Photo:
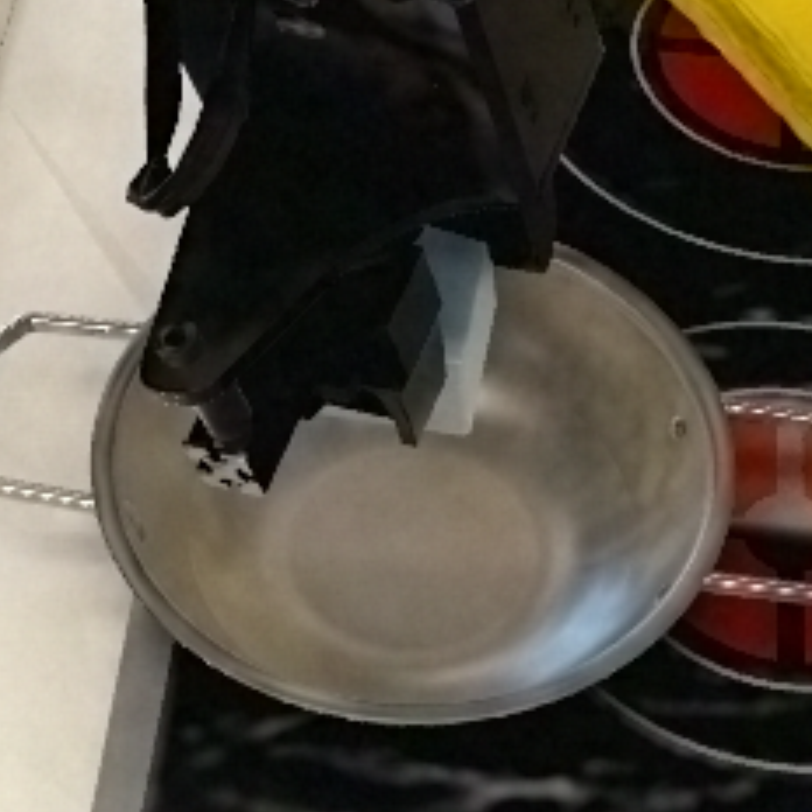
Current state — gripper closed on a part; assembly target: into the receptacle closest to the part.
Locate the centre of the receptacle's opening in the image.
(415, 446)
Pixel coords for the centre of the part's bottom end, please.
(404, 358)
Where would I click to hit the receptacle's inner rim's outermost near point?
(403, 701)
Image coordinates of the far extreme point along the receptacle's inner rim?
(424, 225)
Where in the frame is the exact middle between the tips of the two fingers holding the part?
(432, 334)
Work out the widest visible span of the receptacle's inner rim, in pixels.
597
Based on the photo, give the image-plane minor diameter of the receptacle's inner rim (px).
474
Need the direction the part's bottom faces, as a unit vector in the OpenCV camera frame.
[0.01, 0.49, 0.87]
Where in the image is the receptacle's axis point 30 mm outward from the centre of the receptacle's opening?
(421, 319)
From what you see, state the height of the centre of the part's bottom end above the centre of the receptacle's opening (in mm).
4.8
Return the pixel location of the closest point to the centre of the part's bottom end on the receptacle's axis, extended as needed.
(416, 426)
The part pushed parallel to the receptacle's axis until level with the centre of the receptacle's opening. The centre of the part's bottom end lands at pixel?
(403, 377)
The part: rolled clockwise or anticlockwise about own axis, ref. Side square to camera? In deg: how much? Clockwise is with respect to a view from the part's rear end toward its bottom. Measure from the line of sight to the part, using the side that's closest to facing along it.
17° clockwise
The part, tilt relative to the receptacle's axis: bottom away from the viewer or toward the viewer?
Away
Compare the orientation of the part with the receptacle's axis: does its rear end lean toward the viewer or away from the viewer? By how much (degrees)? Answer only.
11° toward
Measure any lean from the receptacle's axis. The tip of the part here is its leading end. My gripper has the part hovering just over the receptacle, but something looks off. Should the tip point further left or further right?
Further left.
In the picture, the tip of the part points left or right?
right
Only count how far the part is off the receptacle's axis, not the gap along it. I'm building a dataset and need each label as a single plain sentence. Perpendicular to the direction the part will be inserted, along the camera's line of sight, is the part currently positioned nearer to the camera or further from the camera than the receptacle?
It is positioned further from the camera.
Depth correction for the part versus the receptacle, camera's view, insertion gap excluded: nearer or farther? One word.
nearer
